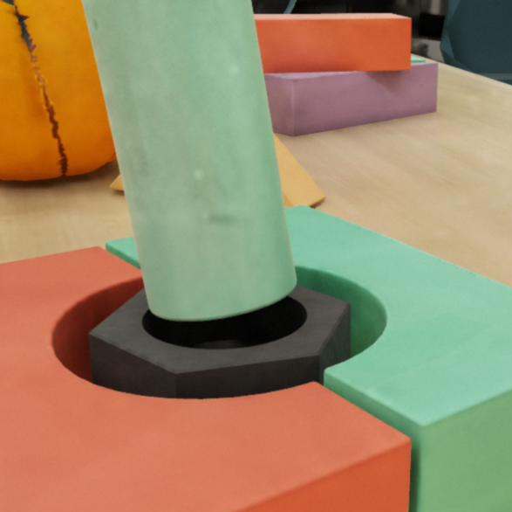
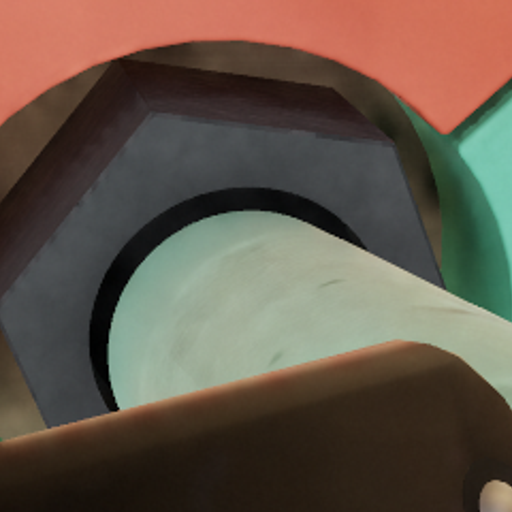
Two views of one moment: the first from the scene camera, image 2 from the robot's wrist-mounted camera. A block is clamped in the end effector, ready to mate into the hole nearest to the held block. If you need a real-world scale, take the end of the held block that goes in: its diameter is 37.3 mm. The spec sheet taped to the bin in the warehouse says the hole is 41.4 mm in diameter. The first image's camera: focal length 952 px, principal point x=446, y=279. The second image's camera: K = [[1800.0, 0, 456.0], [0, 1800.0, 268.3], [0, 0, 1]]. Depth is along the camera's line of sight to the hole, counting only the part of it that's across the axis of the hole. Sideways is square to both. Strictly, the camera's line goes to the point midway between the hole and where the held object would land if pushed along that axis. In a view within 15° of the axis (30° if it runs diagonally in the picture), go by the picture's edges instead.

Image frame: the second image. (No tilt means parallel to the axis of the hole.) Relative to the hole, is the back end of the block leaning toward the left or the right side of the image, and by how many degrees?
Toward the right side, 6 degrees
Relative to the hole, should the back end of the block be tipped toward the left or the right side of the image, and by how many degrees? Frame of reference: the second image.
Toward the left side, 6 degrees
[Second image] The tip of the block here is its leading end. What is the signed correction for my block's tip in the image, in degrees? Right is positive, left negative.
6°
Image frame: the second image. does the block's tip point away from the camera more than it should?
yes
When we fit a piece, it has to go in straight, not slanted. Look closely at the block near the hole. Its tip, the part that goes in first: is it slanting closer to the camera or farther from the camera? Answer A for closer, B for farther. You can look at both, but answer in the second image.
B
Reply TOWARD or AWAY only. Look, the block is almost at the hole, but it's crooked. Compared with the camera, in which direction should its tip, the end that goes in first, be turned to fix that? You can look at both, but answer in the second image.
TOWARD
